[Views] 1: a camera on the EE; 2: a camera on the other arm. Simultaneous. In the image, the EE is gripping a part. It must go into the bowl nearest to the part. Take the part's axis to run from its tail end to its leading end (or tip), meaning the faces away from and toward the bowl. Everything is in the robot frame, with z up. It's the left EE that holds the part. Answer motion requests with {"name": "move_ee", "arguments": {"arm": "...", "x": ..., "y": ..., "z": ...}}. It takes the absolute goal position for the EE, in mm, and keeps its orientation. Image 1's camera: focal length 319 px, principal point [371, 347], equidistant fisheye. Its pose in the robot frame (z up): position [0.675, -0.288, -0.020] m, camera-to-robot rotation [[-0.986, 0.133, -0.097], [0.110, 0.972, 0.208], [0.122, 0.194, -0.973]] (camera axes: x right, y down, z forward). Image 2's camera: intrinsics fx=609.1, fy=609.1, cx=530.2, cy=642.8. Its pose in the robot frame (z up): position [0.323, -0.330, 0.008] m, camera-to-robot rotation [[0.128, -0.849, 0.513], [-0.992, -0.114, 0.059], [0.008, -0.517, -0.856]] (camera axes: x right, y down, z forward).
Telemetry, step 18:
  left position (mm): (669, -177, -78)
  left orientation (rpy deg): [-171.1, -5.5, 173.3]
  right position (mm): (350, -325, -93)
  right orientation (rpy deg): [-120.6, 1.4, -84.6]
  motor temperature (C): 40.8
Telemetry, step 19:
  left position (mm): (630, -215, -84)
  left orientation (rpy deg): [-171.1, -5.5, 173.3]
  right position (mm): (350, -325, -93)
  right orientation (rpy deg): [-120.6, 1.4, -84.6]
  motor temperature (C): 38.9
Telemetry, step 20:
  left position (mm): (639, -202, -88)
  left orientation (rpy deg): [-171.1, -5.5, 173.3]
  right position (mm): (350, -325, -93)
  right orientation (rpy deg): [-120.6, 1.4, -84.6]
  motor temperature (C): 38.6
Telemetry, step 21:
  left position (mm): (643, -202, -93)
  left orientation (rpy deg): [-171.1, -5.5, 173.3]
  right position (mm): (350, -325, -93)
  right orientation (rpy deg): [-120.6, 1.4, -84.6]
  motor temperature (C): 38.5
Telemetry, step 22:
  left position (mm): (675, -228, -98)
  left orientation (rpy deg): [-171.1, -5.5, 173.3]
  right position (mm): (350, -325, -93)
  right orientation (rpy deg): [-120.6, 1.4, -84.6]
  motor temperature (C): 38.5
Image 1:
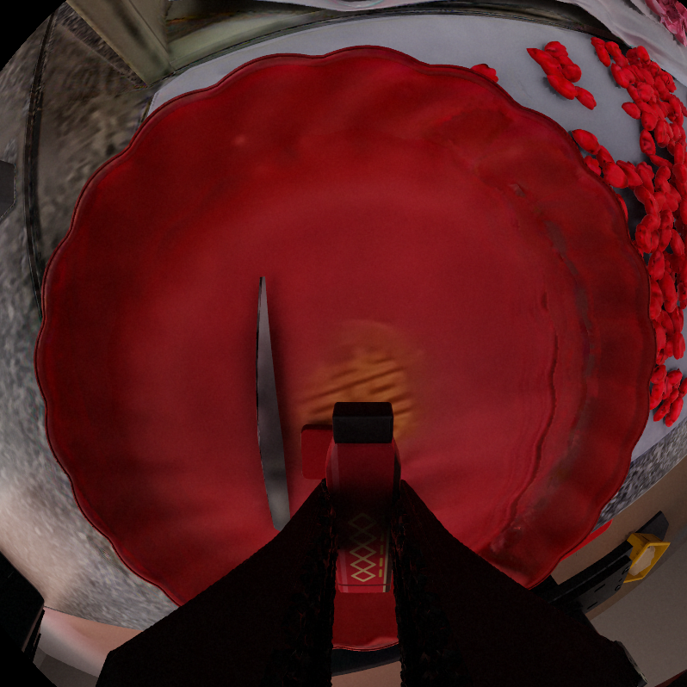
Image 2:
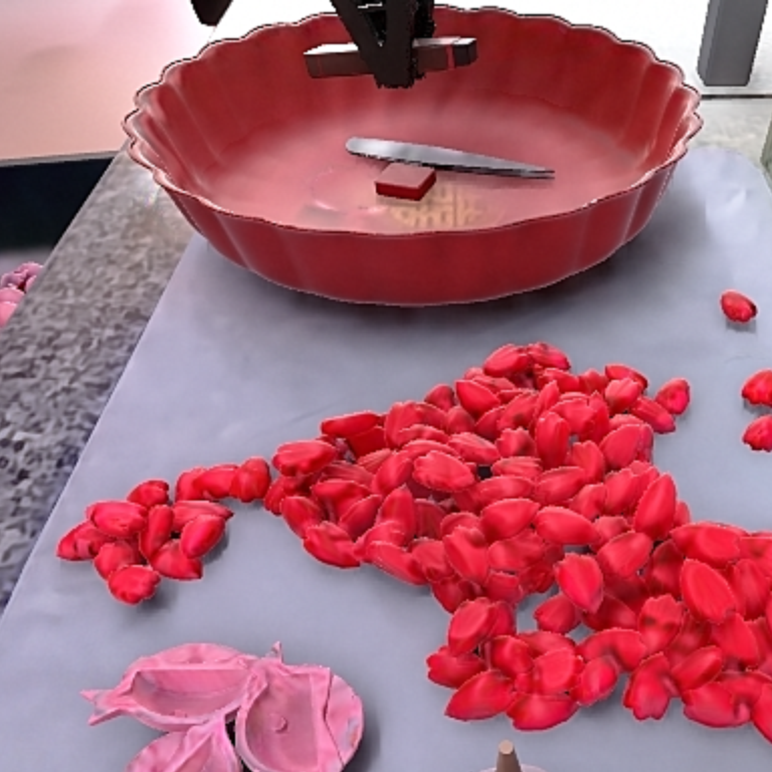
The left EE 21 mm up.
{"name": "move_ee", "arguments": {"arm": "left", "x": 675, "y": -228, "z": -77}}

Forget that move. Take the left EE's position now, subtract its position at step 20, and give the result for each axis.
(36, -26, -10)

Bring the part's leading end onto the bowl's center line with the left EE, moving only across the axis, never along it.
{"name": "move_ee", "arguments": {"arm": "left", "x": 670, "y": -240, "z": -98}}
